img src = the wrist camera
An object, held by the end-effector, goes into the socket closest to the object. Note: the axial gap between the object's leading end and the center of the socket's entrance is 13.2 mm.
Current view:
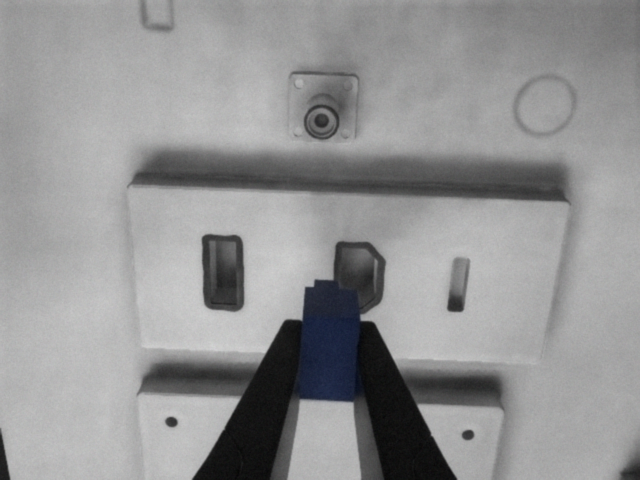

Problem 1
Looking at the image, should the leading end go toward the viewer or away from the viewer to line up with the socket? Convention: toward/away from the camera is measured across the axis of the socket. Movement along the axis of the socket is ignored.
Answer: toward
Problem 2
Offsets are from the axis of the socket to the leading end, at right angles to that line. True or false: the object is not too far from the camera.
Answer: False
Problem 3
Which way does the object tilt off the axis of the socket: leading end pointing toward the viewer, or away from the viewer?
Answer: away
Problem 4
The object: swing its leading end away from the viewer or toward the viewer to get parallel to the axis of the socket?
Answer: toward
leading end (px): (328, 309)
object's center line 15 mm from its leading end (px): (328, 336)
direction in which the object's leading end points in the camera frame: [0.01, -0.32, 0.95]
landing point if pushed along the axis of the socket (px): (329, 286)
